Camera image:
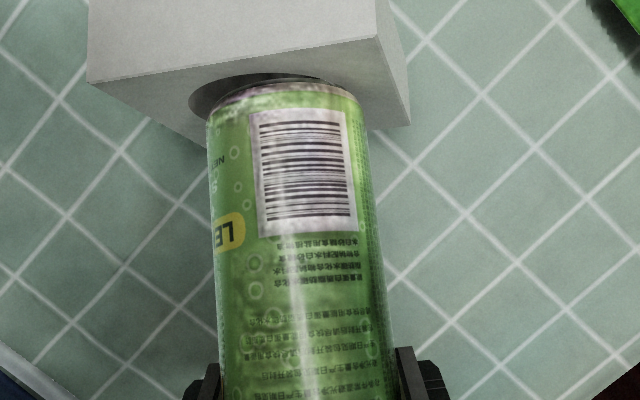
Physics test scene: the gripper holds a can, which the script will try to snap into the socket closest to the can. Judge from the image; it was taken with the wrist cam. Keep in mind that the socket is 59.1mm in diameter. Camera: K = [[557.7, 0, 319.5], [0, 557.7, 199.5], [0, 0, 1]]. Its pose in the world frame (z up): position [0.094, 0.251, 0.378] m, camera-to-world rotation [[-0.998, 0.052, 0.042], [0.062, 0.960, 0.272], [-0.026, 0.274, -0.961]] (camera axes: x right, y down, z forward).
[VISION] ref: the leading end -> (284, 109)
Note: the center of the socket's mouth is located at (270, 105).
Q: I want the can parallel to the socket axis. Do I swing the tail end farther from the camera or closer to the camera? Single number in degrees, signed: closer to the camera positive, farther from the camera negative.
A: -3
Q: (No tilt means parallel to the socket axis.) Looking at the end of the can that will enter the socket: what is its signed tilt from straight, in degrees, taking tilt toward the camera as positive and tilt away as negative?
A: -3°
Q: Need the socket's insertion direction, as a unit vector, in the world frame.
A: [0.00, -0.90, -0.44]
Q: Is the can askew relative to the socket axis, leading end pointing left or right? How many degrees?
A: left, 3°
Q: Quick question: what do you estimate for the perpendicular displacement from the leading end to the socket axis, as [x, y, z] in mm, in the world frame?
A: [5.4, 1.2, -2.3]
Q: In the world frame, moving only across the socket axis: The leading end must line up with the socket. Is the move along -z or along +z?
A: -z
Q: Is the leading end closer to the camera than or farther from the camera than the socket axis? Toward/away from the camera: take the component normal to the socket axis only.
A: closer
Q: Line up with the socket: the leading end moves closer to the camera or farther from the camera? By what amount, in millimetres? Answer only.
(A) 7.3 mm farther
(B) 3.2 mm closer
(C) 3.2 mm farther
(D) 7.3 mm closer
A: C
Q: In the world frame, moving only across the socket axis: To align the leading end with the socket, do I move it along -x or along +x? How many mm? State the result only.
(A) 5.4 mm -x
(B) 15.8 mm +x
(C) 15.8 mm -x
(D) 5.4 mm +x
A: D
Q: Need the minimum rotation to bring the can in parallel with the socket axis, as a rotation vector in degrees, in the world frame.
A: [-3, 2, -3]
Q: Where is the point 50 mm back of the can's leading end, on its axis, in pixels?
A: (297, 245)
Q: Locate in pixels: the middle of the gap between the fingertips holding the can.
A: (313, 380)
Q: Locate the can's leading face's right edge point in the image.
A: (356, 104)
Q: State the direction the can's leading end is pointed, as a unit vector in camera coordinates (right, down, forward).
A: [-0.10, -0.97, 0.23]
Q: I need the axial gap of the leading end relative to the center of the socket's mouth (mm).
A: 2.7 mm
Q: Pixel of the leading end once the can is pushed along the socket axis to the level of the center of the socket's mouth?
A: (284, 102)
